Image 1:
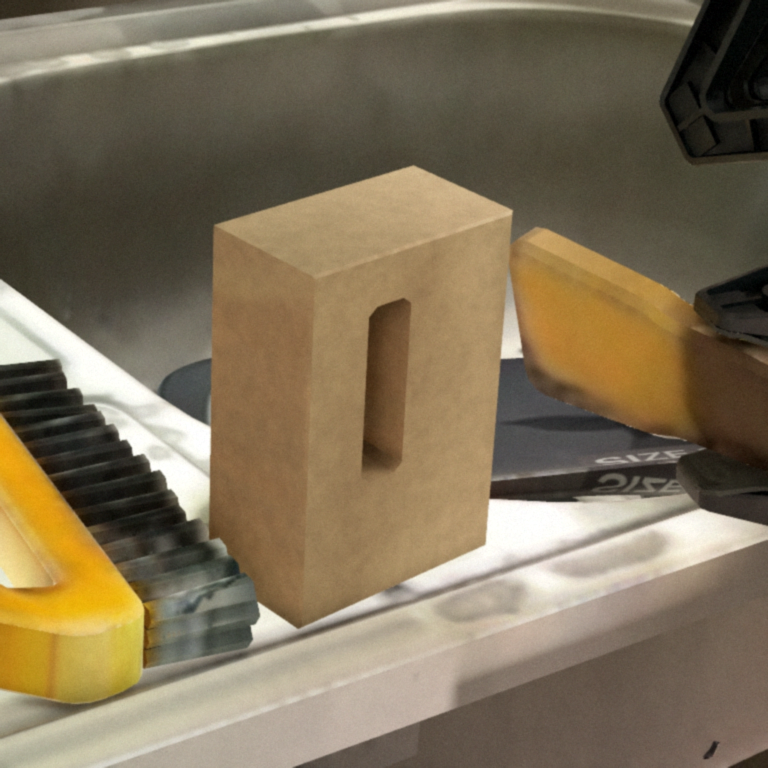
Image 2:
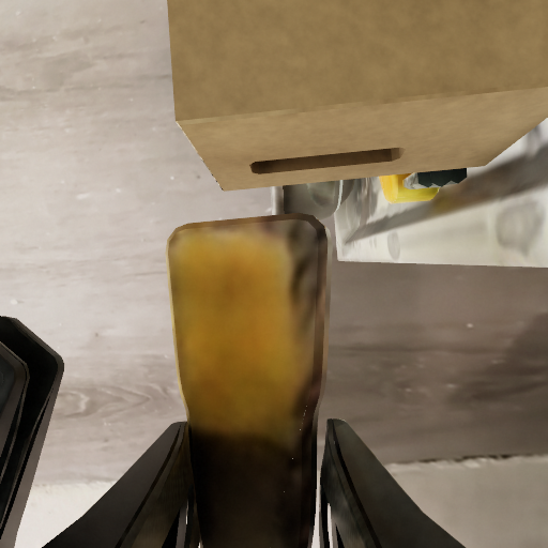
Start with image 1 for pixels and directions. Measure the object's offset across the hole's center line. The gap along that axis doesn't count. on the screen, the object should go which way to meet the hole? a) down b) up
a
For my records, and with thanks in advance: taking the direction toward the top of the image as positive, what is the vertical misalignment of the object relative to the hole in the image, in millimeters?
+26.8 mm
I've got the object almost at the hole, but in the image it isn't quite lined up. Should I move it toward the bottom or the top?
bottom
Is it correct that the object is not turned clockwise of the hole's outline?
Yes
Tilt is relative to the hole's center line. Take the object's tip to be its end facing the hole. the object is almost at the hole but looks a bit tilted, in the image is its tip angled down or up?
its tip is angled down.
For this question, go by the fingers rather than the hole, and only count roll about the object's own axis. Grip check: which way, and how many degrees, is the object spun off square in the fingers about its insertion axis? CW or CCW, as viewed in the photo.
CCW 18°
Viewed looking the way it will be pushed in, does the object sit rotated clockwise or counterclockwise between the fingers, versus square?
counterclockwise
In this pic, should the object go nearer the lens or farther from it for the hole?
Nearer
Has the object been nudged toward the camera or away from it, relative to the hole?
Away from it
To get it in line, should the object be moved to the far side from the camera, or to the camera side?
To the camera side, 4.8 mm.
